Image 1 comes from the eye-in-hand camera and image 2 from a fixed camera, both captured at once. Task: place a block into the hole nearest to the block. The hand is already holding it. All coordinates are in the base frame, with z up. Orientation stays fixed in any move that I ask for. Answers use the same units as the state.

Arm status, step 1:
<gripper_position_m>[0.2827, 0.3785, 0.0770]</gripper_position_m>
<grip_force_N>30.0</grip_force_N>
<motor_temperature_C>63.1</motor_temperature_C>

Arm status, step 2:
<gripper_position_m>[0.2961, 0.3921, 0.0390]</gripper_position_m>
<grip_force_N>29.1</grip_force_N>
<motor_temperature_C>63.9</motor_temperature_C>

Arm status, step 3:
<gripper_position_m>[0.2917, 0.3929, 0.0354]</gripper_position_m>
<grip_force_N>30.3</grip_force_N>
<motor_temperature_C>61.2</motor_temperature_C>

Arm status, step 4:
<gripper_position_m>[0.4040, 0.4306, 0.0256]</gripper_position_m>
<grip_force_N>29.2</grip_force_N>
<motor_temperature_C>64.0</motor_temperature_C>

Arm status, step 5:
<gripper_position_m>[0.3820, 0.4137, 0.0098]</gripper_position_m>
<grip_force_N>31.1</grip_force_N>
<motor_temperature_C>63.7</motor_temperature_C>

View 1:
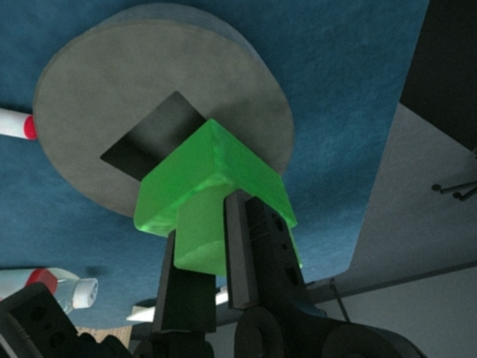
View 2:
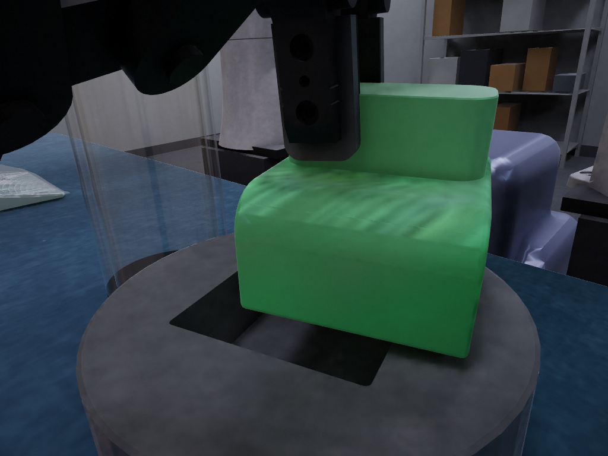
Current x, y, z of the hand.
[0.3820, 0.4137, 0.0098]
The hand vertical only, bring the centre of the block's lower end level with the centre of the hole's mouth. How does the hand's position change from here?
[0.0000, 0.0000, -0.0058]
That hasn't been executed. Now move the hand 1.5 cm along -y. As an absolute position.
[0.3820, 0.3987, 0.0098]
